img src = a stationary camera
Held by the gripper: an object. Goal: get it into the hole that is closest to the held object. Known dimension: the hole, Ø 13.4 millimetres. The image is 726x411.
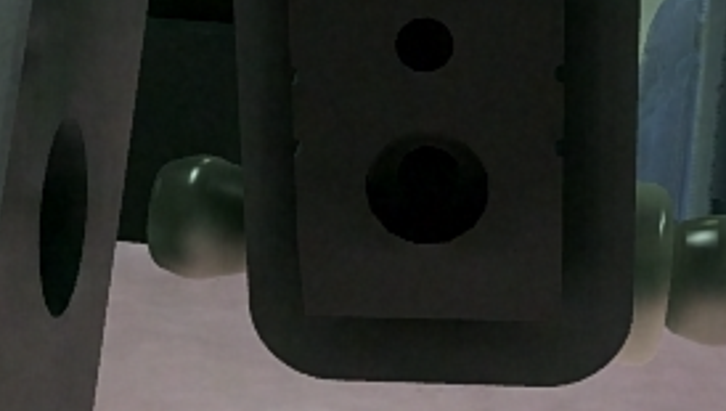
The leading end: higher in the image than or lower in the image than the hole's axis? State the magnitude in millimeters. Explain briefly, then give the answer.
Leading end at (153, 213), hole at (64, 216)
Gap along the axis ≈ 5.6 mm
Pushed straight in, it lands at (71, 207)
Its miss has a component of 9.6 px up in the image
Scale that way ≈ 15.03 px/mm
Offset = 9.6 / 15.03 = 0.6 mm
So: Higher, 0.6 mm
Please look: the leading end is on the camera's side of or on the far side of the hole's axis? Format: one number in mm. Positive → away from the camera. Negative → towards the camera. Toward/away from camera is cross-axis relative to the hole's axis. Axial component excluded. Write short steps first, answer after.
Leading end at (153, 213), hole at (64, 216)
Gap along the axis ≈ 5.6 mm
Pushed straight in, it lands at (71, 207)
Its miss has a component of 6.1 px away from the camera
Scale that way ≈ 3.44 px/mm
Offset = 6.1 / 3.44 = 1.8 mm
So: 1.8
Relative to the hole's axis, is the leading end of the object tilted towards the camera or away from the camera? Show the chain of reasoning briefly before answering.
If it were straight, the object would be seen about 79° from end-on
It's seen about 81° from end-on
Its rear end leans 81 - 79 = 2° away from the camera, so its leading end points towards the camera
So: Towards
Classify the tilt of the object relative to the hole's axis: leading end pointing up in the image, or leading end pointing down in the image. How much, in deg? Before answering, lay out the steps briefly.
Leading end at (153, 213)
30 mm back along its center line: (626, 261)
If it were straight, that would be at (628, 247)
The difference has a component of 14.3 px down in the image
At about 16.04 px/mm, that's 14.3 / 16.04 = 0.9 mm
Its rear end leans asin(0.9 / 30) = 2° that way, so its leading end points up in the image
So: Up, 2°
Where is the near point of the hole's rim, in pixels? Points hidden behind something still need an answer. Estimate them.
(39, 214)
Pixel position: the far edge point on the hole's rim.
(86, 217)
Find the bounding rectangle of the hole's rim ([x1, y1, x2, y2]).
[38, 115, 87, 317]
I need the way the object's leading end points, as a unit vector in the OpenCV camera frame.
[-0.97, -0.10, 0.24]
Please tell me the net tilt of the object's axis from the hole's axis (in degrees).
2°
